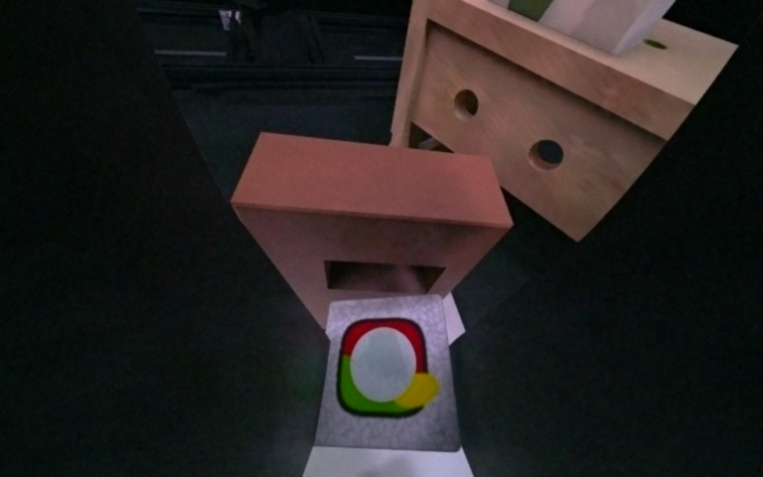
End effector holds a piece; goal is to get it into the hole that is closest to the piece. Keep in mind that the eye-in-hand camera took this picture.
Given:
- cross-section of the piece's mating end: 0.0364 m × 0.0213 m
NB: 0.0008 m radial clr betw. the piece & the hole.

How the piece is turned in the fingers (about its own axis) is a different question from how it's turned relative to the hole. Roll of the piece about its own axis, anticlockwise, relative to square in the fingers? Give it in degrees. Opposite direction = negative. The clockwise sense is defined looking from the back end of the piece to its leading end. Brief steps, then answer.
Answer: Across its leading end, its midline runs from (340, 311) to (442, 304)
Square in the fingers, that would run from (337, 307) to (440, 309)
So it's rolled about 13° anticlockwise
Answer: 13
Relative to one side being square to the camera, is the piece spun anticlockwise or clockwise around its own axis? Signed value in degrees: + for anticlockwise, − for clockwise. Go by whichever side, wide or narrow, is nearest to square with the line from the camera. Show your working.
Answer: Across its leading end, its midline runs from (340, 311) to (442, 304)
Square to the camera, that would run from (337, 308) to (441, 308)
So it's rolled about 10° anticlockwise
Answer: 10
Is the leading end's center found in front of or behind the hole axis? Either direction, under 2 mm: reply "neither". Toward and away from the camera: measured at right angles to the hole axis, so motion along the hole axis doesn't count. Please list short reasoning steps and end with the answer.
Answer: Leading end at (389, 308), hole at (381, 279)
Gap along the axis ≈ 7.9 mm
Pushed straight in, it lands at (388, 286)
Its miss has a component of 7.8 px away from the viewer
Scale that way ≈ 1.14 px/mm
Offset = 7.8 / 1.14 = 6.8 mm
Answer: Behind
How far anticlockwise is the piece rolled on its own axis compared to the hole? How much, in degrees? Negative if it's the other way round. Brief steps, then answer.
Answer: Across its leading end, its midline runs from (340, 311) to (442, 304)
Matched to the hole, that would run from (337, 305) to (439, 310)
So it's rolled about 19° anticlockwise
Answer: 19
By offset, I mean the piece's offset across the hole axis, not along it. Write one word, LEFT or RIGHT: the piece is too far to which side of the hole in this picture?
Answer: RIGHT
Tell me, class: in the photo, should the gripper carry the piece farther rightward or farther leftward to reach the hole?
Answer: It should carry it farther leftward.
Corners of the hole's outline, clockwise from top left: (323, 259), (446, 267), (426, 294), (327, 289)
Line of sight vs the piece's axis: 71 degrees
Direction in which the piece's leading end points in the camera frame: [0.01, -0.83, 0.56]
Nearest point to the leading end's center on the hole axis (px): (381, 301)
